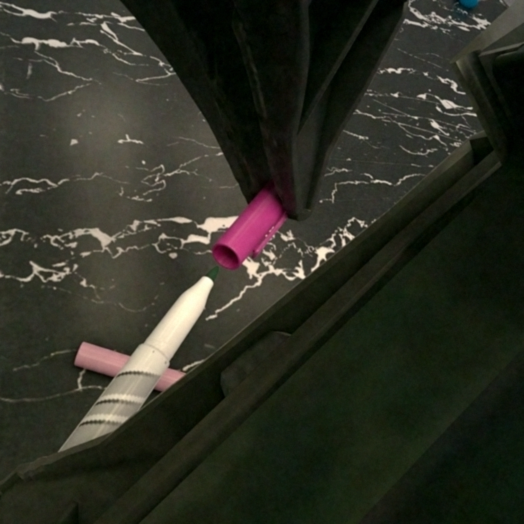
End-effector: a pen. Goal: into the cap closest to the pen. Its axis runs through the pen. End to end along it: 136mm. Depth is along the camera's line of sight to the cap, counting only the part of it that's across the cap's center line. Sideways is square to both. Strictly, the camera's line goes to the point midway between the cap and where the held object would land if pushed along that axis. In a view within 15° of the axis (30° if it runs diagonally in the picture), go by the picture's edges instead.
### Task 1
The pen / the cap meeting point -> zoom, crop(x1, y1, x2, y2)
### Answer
crop(150, 220, 260, 330)
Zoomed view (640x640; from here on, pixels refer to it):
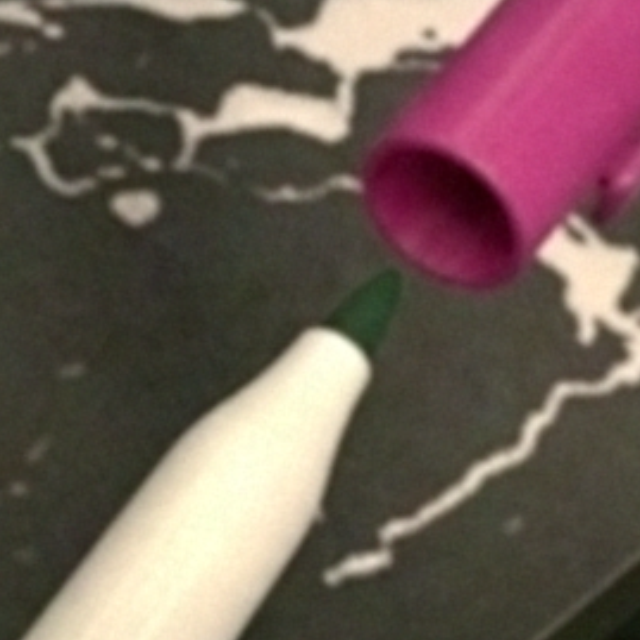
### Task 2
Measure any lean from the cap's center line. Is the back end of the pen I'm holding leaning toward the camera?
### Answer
No.
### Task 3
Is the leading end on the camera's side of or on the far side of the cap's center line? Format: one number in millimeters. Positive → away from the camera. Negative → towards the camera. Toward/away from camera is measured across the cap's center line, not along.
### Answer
0
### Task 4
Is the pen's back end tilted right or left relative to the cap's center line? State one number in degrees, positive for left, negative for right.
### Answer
-4
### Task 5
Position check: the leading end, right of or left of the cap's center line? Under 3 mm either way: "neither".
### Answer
neither
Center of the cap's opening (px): (441, 216)
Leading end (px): (398, 269)
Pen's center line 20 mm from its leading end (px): (205, 537)
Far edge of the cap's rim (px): (409, 254)
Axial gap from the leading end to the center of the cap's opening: 5 mm
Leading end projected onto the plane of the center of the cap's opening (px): (441, 218)
